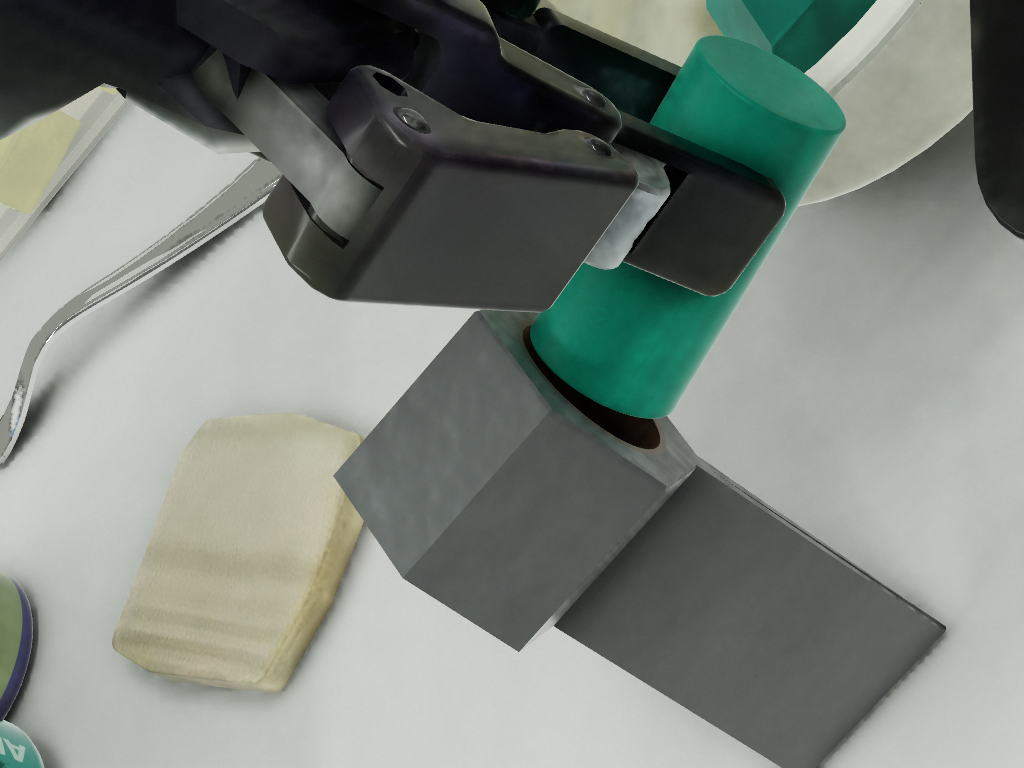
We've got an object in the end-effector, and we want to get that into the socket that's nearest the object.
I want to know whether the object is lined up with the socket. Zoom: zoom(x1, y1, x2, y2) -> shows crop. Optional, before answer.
zoom(414, 80, 1024, 690)
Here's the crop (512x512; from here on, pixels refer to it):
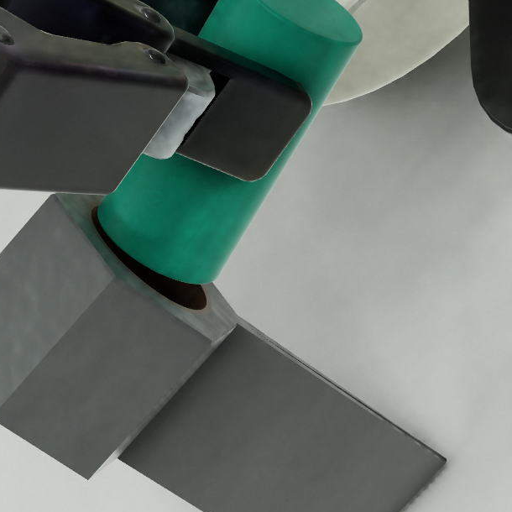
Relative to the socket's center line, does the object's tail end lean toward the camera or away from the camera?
toward
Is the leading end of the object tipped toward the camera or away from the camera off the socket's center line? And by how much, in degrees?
away, 7°
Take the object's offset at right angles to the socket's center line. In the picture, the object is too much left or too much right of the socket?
Too much left
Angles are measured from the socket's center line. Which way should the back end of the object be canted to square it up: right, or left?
It should be canted right.
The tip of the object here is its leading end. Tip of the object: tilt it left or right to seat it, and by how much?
Left by 10°
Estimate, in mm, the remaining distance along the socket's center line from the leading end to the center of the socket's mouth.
3.6 mm
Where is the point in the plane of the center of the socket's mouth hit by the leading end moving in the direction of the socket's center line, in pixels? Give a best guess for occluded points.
[146, 255]
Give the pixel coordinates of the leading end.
[157, 242]
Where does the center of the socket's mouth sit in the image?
[149, 257]
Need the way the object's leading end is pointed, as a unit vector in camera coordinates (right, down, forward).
[-0.46, 0.79, 0.40]
